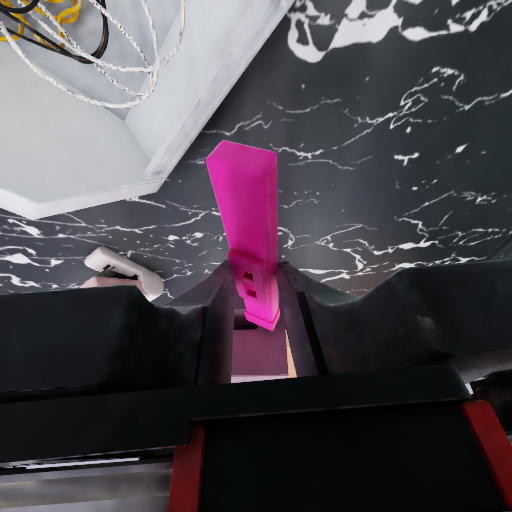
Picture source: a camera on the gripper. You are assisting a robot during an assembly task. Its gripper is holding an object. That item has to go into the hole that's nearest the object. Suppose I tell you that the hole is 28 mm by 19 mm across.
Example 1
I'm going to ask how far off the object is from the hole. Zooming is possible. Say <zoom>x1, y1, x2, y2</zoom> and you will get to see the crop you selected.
<zoom>180, 220, 330, 370</zoom>
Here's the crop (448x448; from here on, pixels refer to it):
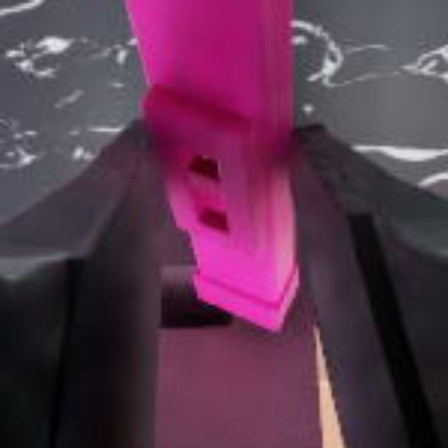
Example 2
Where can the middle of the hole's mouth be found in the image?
[183, 296]
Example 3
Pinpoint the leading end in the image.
[247, 291]
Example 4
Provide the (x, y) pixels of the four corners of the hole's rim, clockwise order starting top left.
[137, 268], [232, 264], [232, 326], [131, 329]
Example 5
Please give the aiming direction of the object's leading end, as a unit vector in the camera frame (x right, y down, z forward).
[0.07, 0.54, 0.84]
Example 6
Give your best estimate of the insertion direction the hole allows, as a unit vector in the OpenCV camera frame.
[0.10, 0.63, 0.77]
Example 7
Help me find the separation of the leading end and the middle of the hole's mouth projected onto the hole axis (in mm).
7.7 mm
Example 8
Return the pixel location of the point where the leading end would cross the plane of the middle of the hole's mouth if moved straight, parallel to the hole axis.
[250, 303]
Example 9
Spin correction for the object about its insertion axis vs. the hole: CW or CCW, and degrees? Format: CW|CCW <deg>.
CCW 25
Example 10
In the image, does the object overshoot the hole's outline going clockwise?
Yes.
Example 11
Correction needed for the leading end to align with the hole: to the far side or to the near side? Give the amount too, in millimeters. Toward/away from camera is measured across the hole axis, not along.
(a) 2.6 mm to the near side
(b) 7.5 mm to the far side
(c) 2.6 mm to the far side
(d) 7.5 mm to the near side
b
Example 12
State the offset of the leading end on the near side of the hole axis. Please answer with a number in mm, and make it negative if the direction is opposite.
+7.5
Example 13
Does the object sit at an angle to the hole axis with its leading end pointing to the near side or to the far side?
far side
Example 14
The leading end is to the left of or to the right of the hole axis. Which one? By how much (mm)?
right, 17.8 mm
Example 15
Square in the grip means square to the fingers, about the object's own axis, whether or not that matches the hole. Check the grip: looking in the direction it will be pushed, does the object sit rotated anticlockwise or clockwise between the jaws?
It sits rotated clockwise between the jaws.
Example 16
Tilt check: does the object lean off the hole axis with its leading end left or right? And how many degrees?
0°
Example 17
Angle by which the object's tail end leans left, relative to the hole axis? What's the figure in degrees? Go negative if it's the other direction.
0
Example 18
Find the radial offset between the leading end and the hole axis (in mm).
19.3 mm
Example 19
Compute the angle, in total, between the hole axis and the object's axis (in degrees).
6°
